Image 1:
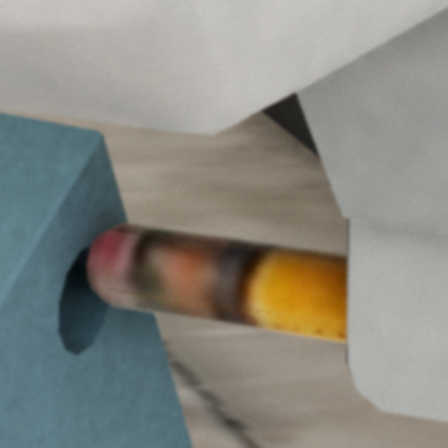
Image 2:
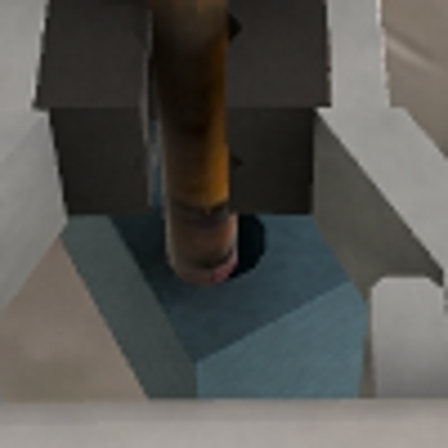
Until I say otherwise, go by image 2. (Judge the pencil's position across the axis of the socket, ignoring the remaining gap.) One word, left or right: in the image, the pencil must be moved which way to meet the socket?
right
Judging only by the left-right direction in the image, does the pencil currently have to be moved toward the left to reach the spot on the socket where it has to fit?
No
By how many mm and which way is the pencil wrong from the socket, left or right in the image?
2 mm left
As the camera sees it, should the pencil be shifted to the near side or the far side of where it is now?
the far side
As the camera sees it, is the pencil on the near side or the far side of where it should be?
the near side
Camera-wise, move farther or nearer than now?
Farther
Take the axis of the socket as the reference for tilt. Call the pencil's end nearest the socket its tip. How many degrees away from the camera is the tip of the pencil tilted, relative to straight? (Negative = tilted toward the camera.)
4°
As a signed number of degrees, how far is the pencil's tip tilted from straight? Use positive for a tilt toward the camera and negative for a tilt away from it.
-4°
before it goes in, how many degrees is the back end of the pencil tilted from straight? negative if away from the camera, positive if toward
+4°
